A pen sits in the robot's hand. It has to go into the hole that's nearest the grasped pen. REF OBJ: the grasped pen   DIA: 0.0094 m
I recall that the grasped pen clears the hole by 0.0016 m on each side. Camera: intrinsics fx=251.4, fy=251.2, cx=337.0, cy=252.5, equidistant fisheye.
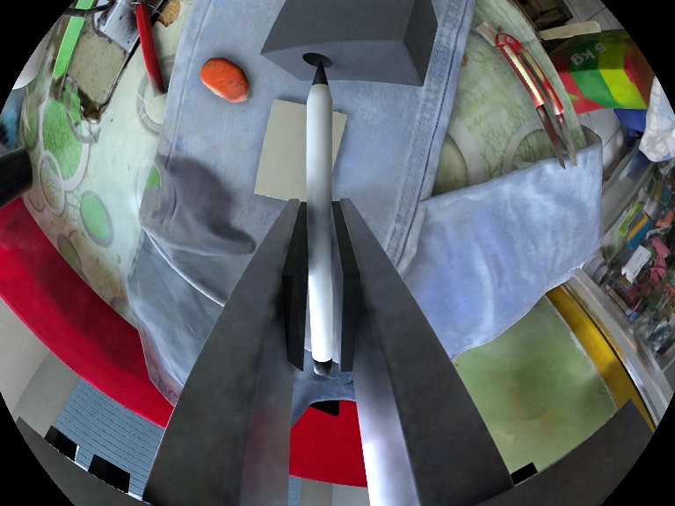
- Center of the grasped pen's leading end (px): [320, 60]
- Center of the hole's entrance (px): [317, 60]
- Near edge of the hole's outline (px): [320, 54]
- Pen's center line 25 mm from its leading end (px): [319, 118]
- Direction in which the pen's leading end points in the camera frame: [0.00, -0.96, -0.28]
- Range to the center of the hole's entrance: 11.0 cm
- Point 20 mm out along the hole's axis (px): [302, 102]
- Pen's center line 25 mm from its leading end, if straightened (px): [301, 116]
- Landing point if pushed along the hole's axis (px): [322, 57]
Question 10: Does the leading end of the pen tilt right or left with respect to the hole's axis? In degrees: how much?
16° left
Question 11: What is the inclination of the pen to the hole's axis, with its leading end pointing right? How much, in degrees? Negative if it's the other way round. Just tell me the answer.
-16
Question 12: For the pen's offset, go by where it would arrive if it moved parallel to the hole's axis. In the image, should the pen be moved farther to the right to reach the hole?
No
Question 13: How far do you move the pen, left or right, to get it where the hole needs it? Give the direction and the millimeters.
1.1 mm left
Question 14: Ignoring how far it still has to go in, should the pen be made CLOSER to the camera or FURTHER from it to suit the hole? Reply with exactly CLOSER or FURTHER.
FURTHER
